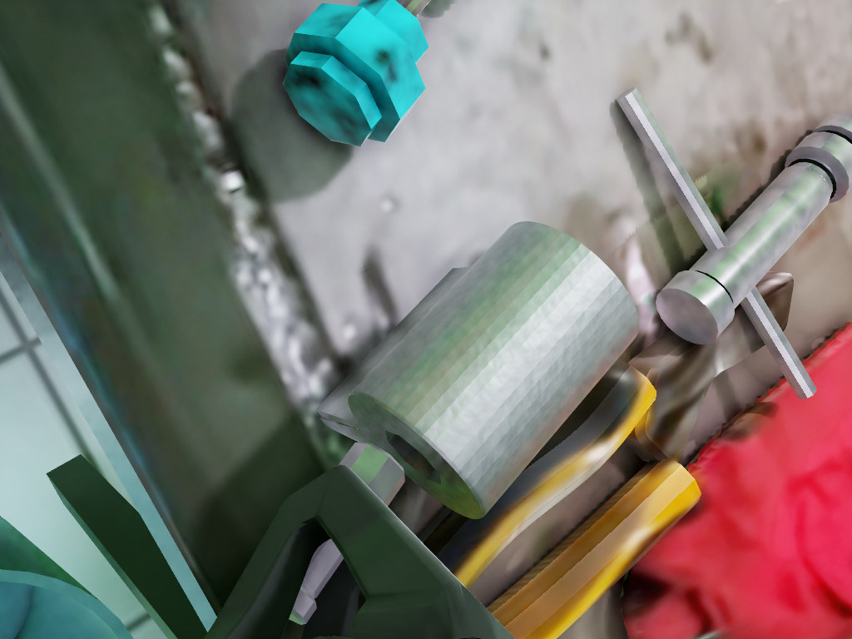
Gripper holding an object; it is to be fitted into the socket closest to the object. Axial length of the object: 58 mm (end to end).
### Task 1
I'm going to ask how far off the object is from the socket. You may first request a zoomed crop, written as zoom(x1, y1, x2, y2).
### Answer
zoom(250, 370, 510, 630)
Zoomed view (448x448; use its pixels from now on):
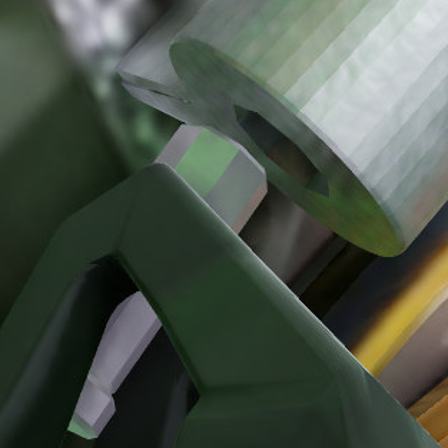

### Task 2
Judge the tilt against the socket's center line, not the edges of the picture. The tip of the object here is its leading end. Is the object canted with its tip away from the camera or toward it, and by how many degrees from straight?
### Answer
Tip away from the camera, 6°

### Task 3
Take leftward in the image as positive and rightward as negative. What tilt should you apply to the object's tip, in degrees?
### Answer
-7°

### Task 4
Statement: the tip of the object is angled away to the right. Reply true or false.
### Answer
false

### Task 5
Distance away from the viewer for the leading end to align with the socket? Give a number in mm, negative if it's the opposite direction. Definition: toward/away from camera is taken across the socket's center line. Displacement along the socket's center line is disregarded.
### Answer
-4.4
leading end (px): (227, 153)
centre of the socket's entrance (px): (281, 150)
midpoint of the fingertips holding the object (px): (156, 238)
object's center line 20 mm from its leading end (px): (123, 299)
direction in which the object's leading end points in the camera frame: [0.54, -0.72, 0.43]
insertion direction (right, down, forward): [0.66, -0.68, 0.32]
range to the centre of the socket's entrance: 18.4 cm
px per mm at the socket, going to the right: 9.1
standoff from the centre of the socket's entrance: 3.4 mm
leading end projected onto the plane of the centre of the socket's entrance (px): (248, 131)
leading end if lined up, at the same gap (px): (260, 173)
